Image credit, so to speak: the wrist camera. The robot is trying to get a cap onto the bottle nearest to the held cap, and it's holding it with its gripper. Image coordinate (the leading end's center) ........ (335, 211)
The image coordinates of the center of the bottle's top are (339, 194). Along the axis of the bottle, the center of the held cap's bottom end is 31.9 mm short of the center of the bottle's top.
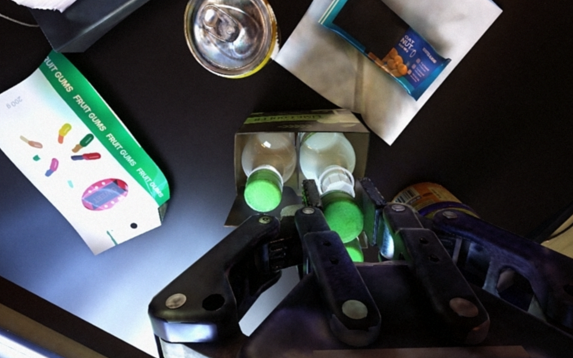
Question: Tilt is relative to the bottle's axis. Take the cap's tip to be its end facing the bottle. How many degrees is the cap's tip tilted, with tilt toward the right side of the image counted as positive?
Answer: -5°

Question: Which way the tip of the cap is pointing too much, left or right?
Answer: It points too much to the left.

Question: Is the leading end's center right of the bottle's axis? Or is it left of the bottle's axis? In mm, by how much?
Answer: Left, 5.7 mm

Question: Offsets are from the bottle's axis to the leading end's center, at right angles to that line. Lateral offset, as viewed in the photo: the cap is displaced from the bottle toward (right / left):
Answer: Left

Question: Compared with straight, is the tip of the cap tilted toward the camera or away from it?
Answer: The tip is tilted 11° away from the camera.

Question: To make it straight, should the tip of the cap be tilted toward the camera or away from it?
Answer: The tip should be tilted 11° toward the camera.

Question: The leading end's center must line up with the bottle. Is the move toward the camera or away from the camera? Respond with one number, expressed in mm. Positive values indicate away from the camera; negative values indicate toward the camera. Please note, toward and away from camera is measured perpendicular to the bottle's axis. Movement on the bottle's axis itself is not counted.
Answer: 7.3

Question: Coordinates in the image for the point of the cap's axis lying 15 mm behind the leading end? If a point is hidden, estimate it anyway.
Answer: (340, 219)

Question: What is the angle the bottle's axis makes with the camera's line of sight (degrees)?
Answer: 27 deg

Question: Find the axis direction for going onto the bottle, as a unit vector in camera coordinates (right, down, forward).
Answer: [0.02, -0.38, 0.92]

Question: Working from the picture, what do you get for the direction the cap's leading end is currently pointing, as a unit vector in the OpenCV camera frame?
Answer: [0.00, -0.18, 0.98]

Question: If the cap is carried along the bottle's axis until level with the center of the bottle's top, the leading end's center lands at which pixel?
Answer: (328, 188)

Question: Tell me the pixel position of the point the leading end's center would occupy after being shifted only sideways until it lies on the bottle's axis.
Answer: (348, 219)
